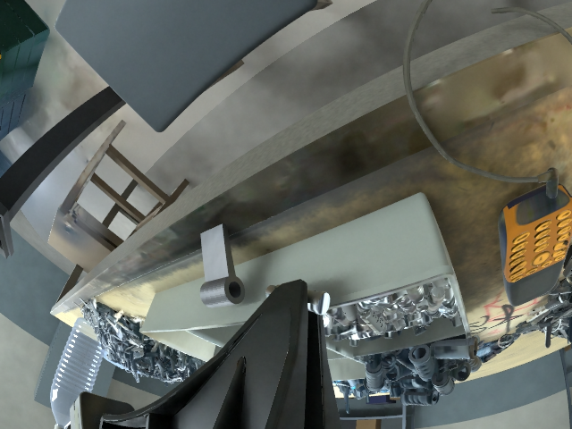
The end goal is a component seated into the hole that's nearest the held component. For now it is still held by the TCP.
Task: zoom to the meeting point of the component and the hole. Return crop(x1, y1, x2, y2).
crop(150, 230, 320, 400)
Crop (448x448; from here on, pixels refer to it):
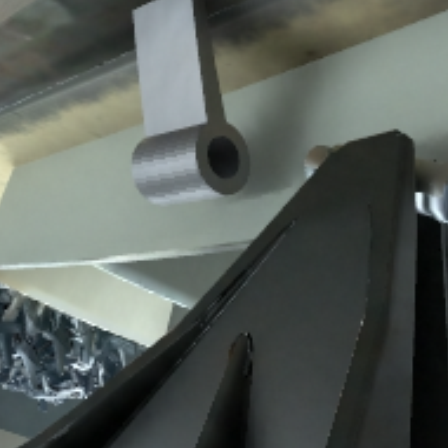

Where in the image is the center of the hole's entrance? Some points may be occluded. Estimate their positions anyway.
(223, 157)

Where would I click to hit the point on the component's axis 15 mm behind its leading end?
(390, 180)

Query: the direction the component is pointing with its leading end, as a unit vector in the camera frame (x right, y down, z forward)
[-0.78, 0.02, 0.63]

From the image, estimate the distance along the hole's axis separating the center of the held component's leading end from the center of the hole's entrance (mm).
27

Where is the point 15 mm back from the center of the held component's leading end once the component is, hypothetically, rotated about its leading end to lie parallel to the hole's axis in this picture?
(394, 147)

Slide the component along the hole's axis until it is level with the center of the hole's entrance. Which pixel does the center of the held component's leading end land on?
(202, 184)

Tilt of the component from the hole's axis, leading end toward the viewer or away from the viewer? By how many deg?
7° away

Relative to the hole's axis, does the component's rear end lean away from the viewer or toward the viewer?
Toward

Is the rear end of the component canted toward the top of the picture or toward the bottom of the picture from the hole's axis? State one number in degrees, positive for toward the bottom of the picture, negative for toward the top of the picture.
18

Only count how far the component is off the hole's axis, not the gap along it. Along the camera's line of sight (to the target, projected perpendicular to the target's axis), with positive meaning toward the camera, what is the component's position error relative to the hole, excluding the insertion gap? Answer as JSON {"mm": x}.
{"mm": 7}

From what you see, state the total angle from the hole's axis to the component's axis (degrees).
19

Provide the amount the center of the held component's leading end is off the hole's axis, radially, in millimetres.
8
